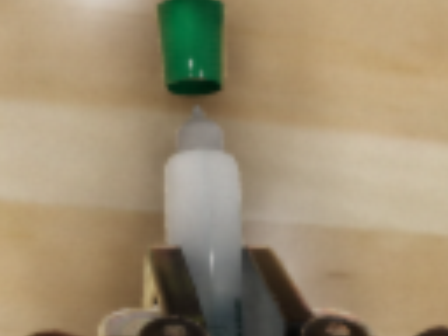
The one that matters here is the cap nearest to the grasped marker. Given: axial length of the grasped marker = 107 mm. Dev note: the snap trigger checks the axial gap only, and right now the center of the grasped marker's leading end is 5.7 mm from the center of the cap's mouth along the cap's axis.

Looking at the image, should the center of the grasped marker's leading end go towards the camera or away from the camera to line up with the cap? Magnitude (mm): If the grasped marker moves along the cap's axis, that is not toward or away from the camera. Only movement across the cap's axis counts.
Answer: Unclear from this view: somewhere between 1 mm towards and 12 mm away. A closer look or another angle would help.

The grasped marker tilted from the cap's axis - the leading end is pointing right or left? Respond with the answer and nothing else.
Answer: Left

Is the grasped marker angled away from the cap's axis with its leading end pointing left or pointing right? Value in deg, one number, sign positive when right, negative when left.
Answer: -2

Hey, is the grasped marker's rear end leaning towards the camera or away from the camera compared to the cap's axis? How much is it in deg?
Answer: 11° towards

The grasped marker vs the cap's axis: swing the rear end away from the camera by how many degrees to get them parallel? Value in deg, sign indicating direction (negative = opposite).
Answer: 11

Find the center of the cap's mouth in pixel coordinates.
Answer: (194, 87)

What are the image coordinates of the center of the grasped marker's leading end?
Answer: (196, 106)

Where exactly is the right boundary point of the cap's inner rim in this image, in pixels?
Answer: (221, 86)

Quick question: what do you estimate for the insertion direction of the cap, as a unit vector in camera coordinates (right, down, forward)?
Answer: [0.01, -1.00, 0.10]

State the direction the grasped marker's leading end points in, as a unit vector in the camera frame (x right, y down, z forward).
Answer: [0.01, -0.96, 0.29]

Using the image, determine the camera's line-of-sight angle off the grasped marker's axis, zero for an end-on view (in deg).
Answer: 62

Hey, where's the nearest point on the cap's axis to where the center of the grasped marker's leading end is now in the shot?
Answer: (194, 108)

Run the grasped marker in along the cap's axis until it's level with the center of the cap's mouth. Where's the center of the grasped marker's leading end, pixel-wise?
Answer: (196, 84)

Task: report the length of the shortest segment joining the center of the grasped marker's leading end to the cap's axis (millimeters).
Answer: 2

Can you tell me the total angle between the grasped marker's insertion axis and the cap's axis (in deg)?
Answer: 11
